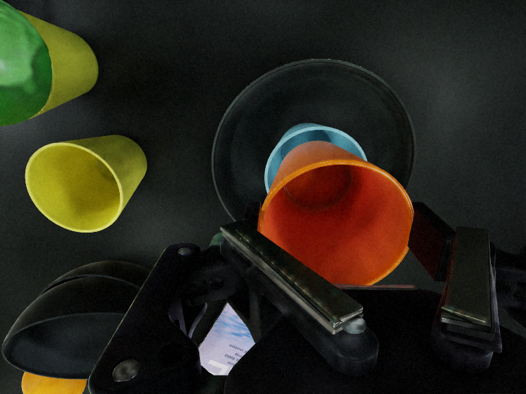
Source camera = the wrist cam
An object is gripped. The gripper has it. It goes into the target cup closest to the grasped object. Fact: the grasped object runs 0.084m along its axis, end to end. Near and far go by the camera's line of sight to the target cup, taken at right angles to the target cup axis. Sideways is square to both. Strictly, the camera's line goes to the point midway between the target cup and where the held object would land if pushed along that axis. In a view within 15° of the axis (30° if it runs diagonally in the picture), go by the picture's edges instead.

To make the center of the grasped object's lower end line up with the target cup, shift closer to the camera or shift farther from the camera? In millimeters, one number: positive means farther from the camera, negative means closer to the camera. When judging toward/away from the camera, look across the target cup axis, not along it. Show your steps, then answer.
Leading end at (315, 176), target cup at (316, 178)
Gap along the axis ≈ 1.4 mm
Pushed straight in, it lands at (314, 175)
Its miss has a component of 3.6 px closer to the camera
Scale that way ≈ 1.24 px/mm
Offset = 3.6 / 1.24 = 2.9 mm
Final answer: 2.9
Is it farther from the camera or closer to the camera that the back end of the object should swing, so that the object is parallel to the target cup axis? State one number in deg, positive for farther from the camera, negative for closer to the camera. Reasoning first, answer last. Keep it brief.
Leading end at (315, 176)
50 mm back along its center line: (324, 205)
If it were straight, that would be at (325, 204)
The difference has a component of 1.1 px farther from the camera
At about 1.51 px/mm, that's 1.1 / 1.51 = 0.7 mm
Its back end leans asin(0.7 / 50) = 1° that way, so its leading end points closer to the camera
Final answer: -1
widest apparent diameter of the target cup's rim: 99 px
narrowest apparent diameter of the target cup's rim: 91 px
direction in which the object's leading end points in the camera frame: [0.04, -0.41, 0.91]
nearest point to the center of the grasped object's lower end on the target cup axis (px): (316, 179)
